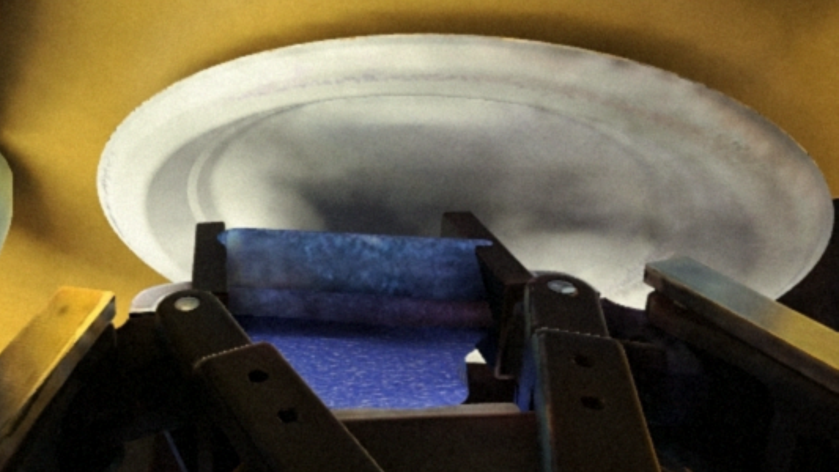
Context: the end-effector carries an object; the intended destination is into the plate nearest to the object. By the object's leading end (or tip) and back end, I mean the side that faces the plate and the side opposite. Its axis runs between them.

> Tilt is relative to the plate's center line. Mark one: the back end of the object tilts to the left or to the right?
right

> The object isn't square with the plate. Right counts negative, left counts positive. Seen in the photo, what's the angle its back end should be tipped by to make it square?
5.6°

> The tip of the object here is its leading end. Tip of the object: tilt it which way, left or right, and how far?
5.6° to the right

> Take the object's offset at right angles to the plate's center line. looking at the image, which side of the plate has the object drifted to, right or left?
left

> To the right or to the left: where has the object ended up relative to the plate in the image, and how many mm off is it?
To the left, 17.3 mm

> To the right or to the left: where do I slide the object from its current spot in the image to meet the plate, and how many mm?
To the right, 17.3 mm

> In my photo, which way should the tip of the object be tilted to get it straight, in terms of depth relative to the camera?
Away from the camera

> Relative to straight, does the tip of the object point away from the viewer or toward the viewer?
toward

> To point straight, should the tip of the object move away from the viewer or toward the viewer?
away

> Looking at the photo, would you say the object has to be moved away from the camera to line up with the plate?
No

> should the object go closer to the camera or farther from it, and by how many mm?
closer to the camera, 14.7 mm

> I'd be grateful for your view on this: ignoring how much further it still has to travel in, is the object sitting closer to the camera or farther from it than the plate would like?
farther
